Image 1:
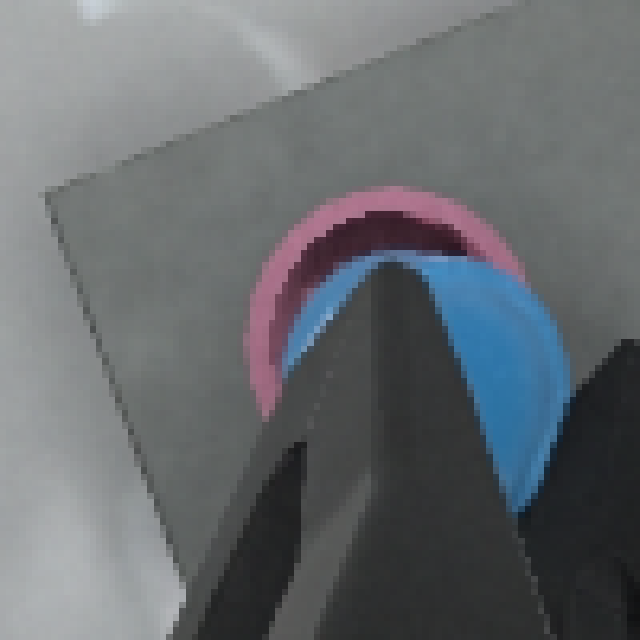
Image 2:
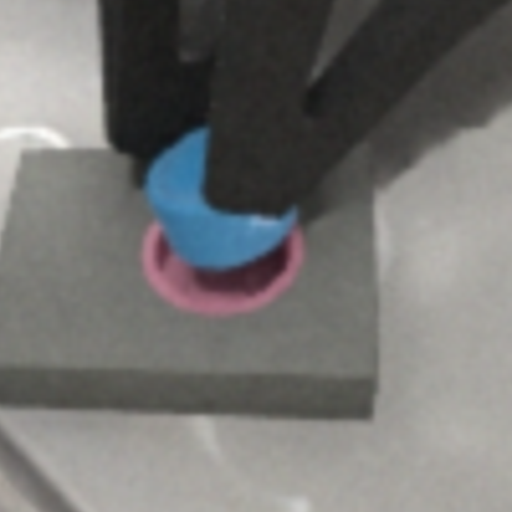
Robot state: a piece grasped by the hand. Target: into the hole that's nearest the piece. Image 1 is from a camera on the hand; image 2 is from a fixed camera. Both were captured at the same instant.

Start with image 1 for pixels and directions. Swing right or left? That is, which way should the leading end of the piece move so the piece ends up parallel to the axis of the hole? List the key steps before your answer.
Leading end at (390, 375)
10 mm back along its center line: (448, 394)
If it were straight, that would be at (412, 387)
The difference has a component of 36.8 px right
At about 13.36 px/mm, that's 36.8 / 13.36 = 2.8 mm
Its back end leans asin(2.8 / 10) = 16° that way, so its leading end points left
So: Right
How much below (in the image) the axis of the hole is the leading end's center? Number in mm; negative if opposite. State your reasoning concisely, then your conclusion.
Leading end at (390, 375), hole at (394, 339)
Gap along the axis ≈ 2.9 mm
Pushed straight in, it lands at (384, 372)
Its miss has a component of 32.2 px down in the image
Scale that way ≈ 13.05 px/mm
Offset = 32.2 / 13.05 = 2.5 mm
So: 2.5
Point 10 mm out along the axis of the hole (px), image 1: (415, 349)
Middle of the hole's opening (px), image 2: (221, 249)
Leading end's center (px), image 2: (232, 225)
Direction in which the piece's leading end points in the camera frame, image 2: [0.36, 0.65, 0.67]
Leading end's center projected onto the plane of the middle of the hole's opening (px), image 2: (233, 238)
